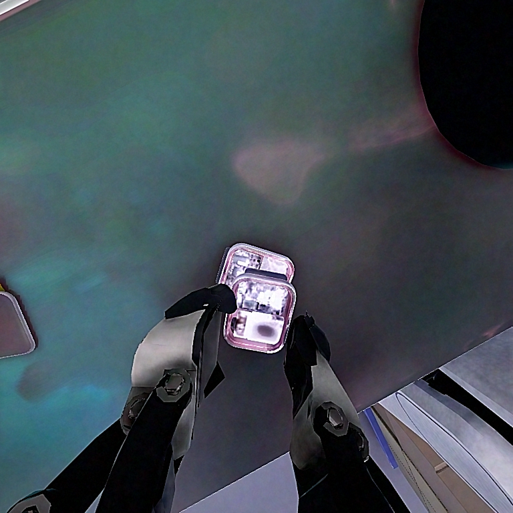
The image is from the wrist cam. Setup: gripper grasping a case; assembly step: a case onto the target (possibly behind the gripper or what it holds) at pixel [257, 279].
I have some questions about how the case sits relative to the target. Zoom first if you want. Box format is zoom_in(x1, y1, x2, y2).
zoom_in(170, 200, 340, 370)
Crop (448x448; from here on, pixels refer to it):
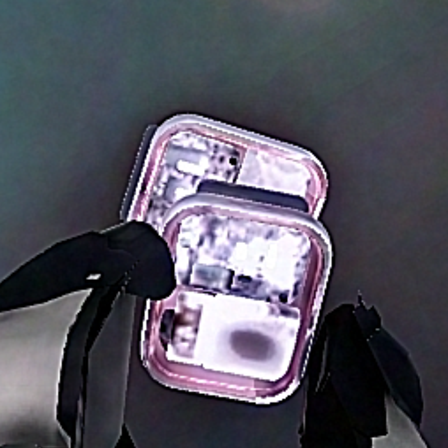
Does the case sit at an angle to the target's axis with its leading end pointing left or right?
Right
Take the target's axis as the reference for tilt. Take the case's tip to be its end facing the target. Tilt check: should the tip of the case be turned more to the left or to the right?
left
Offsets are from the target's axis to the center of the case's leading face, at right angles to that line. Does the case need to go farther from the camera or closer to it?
Closer to the camera, by 16 mm.
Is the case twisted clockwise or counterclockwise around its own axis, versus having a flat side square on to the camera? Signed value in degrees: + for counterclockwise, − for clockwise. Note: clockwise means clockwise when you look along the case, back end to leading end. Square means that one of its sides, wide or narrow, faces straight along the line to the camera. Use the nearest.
-10
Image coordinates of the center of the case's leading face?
(233, 282)
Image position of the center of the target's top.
(229, 210)
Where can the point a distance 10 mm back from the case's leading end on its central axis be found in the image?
(233, 303)
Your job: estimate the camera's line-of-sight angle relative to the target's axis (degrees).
20 deg
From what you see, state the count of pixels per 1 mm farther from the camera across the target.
3.9
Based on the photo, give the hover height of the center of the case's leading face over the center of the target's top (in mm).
4 mm
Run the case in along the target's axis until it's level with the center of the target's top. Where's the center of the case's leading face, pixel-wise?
(231, 274)
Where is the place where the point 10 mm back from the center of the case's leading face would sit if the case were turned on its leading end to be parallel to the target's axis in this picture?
(240, 303)
